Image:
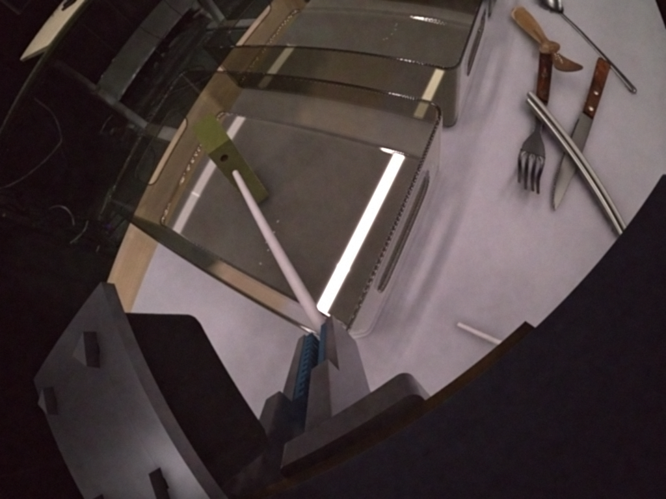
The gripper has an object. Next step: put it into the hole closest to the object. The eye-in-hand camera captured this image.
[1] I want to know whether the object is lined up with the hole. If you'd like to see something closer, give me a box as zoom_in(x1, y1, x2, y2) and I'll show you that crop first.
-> zoom_in(180, 140, 280, 240)
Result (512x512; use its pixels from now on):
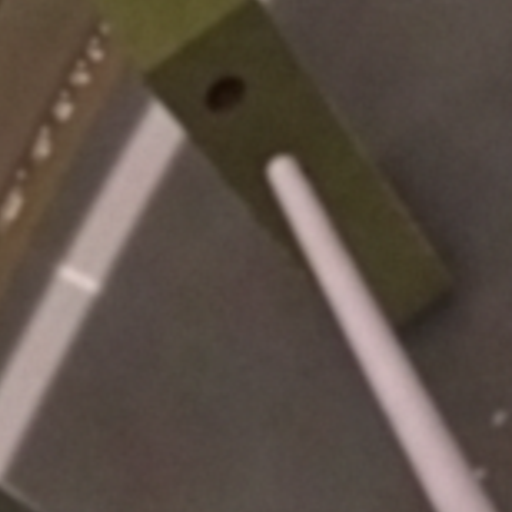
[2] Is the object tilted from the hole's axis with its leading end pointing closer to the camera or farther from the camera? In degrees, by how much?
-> Farther, 9°
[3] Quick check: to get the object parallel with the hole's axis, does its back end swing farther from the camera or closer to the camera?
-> Farther
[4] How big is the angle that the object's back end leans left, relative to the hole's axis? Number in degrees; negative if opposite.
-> 3
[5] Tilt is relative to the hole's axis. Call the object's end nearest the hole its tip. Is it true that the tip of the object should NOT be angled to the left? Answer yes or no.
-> no
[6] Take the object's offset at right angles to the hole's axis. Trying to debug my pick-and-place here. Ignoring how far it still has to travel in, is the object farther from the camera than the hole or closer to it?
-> Closer
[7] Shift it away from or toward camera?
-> Away
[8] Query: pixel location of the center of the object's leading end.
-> [280, 166]
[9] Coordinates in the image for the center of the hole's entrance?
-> [225, 94]
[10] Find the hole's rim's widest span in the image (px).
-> 46 px
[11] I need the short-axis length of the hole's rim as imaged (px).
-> 32 px
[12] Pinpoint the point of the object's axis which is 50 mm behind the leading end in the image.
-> [411, 412]
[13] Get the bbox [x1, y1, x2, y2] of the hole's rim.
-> [204, 75, 246, 112]
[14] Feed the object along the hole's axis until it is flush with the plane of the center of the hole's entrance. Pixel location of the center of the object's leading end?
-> [222, 75]
